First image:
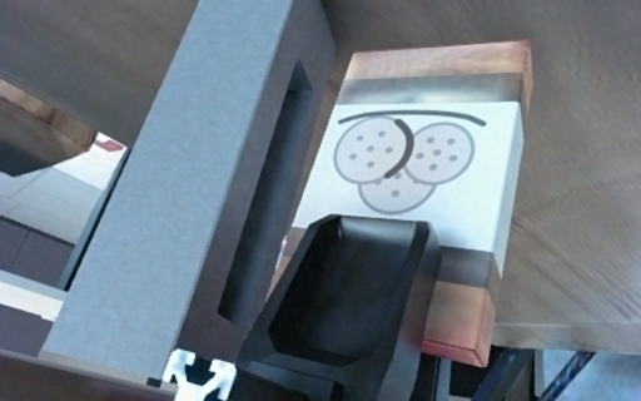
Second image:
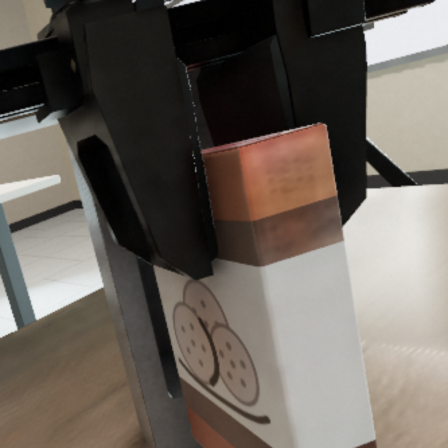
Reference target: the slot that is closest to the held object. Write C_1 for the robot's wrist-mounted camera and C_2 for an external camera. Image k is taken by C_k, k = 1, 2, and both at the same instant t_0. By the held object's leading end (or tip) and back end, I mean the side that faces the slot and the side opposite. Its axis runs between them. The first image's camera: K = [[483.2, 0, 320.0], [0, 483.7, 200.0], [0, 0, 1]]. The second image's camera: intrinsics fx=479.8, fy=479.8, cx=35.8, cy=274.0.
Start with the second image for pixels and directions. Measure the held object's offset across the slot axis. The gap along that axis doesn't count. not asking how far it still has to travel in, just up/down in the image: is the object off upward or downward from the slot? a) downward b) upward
a
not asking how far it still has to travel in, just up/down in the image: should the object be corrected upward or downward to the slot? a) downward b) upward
b
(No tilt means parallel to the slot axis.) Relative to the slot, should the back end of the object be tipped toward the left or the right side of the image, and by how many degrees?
Toward the left side, 7 degrees
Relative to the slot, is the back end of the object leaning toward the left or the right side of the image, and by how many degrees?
Toward the right side, 7 degrees
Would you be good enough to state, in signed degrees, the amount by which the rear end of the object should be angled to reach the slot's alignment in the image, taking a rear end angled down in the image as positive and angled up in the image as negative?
+6°
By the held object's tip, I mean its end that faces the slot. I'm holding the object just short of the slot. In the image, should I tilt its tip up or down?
Up
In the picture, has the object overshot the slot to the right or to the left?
It has overshot to the right.
